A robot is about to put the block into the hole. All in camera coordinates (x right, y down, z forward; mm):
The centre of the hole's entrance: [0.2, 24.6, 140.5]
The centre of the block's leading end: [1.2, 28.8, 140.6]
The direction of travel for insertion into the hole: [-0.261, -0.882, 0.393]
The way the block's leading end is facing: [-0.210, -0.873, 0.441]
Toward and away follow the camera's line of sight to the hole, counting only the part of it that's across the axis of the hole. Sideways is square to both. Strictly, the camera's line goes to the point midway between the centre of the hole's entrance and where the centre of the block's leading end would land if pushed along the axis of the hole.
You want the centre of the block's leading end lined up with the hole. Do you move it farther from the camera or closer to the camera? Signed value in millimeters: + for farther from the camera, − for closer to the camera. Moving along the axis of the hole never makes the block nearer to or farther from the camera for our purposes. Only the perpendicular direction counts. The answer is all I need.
-1.8

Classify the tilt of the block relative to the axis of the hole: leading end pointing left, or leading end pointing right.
Right

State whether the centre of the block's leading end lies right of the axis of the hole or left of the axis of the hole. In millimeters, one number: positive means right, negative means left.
-0.2

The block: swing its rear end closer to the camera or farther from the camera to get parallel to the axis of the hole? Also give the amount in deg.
3 deg farther
